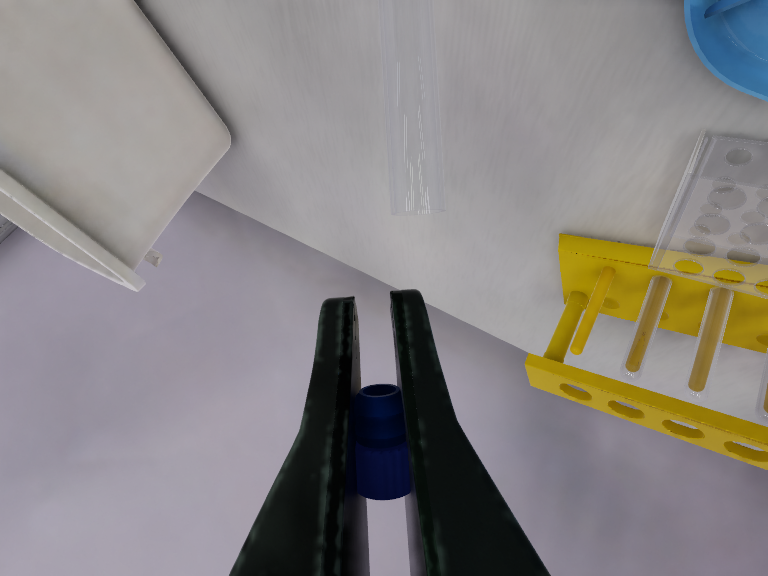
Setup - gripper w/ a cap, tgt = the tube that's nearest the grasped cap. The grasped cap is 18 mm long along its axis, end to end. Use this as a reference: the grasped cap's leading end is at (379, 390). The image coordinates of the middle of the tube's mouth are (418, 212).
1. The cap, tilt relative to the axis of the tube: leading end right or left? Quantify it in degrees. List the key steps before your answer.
Leading end at (379, 390)
10 mm back along its center line: (383, 442)
If it were straight, that would be at (383, 442)
The difference has a component of 0.1 px right
At about 5.35 px/mm, that's 0.1 / 5.35 = 0.0 mm
Its back end leans asin(0.0 / 10) = 0° that way
=> 0°

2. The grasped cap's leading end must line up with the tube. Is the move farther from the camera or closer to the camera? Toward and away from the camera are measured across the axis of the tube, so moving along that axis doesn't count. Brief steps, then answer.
Leading end at (379, 390), tube at (418, 212)
Gap along the axis ≈ 33.5 mm
Pushed straight in, it lands at (366, 207)
Its miss has a component of 8.9 px closer to the camera
Scale that way ≈ 0.49 px/mm
Offset = 8.9 / 0.49 = 18.2 mm
=> farther
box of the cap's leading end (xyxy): [352, 381, 406, 399]
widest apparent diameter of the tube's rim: 47 px
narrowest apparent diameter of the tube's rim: 4 px
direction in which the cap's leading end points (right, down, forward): [-0.07, -0.99, -0.09]
